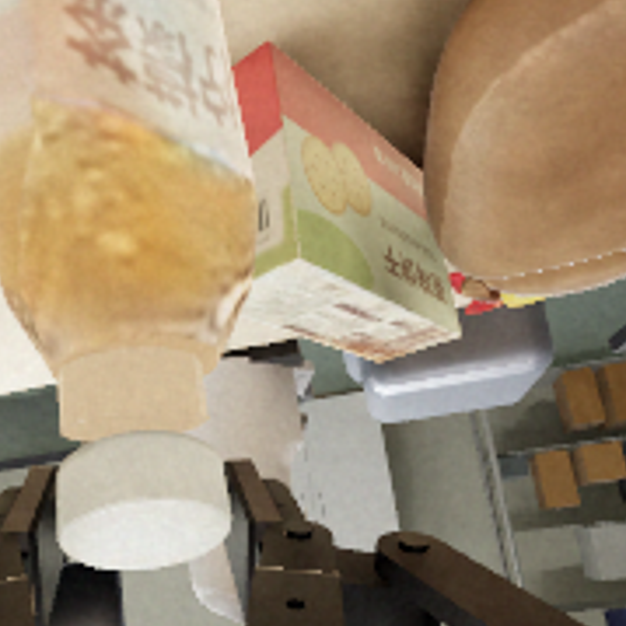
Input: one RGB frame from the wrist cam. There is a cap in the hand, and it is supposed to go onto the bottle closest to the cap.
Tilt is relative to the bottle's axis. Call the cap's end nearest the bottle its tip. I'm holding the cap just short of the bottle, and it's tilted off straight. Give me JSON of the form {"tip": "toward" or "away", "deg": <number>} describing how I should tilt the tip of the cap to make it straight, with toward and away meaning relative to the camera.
{"tip": "toward", "deg": 20}
